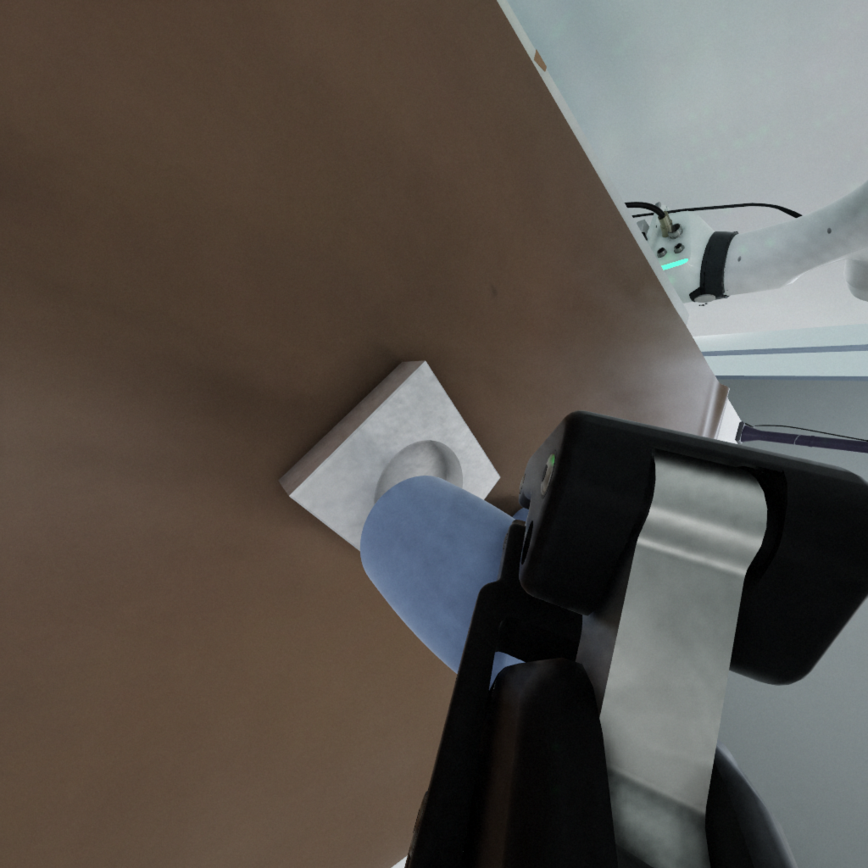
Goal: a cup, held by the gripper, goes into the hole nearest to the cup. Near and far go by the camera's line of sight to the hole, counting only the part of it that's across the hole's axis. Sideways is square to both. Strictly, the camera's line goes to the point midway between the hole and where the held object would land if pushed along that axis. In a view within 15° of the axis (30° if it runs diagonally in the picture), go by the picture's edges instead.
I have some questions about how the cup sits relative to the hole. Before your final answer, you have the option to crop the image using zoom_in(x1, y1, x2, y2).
zoom_in(250, 390, 570, 710)
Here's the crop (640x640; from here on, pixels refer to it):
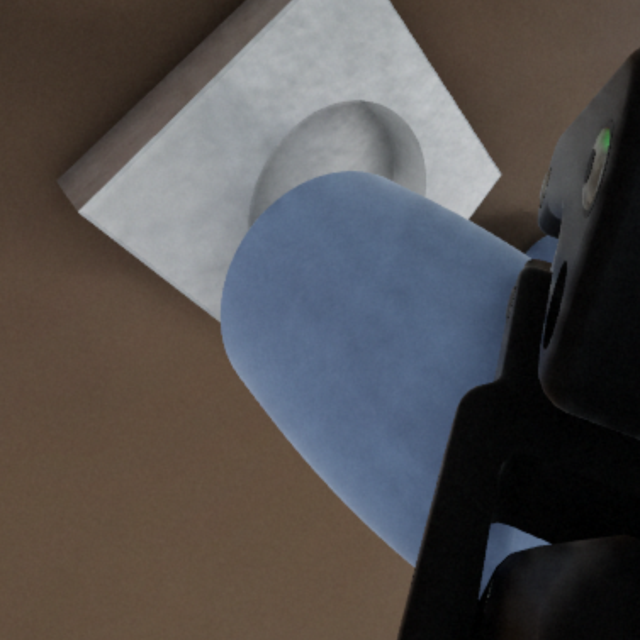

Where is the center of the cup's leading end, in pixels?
(337, 288)

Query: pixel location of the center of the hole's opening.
(346, 205)

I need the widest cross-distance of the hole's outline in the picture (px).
217 px

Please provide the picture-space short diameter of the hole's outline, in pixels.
165 px

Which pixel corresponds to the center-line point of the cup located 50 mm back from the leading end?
(428, 361)

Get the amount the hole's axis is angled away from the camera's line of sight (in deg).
40°

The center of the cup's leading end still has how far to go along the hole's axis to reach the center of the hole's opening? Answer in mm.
30.2 mm

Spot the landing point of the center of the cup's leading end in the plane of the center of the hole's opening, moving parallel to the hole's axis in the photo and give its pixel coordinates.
(291, 254)

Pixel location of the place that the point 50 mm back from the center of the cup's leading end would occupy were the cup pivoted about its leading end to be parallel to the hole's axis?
(443, 367)

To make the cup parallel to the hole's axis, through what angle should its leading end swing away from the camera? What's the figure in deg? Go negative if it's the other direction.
-7

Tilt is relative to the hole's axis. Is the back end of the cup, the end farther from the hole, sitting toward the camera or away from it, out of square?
Toward the camera

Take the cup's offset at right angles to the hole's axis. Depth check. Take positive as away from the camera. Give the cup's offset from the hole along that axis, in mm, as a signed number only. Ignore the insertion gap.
-9.8

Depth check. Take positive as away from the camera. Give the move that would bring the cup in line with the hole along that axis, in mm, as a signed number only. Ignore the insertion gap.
+9.8

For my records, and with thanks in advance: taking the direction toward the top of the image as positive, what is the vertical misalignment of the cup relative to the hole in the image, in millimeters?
-25.7 mm
